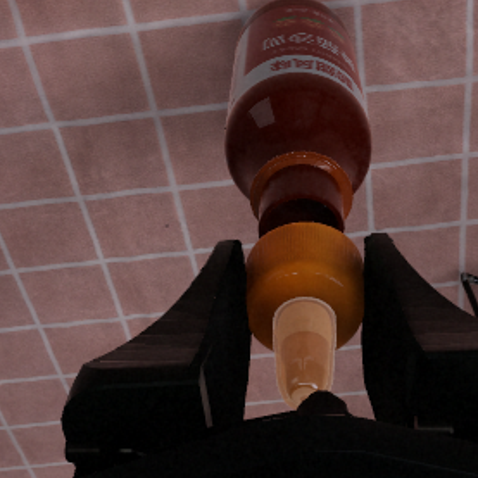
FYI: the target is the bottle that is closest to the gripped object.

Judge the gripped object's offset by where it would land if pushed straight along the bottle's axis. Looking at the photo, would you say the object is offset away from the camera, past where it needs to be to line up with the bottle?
Yes
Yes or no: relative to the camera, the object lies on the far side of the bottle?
Yes
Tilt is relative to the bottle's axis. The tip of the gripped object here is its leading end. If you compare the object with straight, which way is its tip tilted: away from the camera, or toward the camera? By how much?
Away from the camera, 3 degrees
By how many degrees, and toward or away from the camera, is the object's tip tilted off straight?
3 degrees, away from the camera.
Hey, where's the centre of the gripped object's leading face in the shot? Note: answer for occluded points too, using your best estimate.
(304, 272)
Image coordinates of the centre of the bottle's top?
(301, 231)
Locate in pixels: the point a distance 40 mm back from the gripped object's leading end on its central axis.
(308, 372)
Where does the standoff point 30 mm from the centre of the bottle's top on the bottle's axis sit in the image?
(303, 297)
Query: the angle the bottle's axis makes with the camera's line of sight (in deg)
33 degrees
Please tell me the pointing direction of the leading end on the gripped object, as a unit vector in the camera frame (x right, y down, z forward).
[-0.03, -0.57, 0.82]
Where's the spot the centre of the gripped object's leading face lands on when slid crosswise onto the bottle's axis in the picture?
(302, 264)
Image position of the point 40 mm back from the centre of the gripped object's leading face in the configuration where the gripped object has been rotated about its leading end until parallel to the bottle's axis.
(308, 378)
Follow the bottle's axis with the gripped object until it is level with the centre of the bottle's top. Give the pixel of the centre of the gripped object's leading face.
(303, 239)
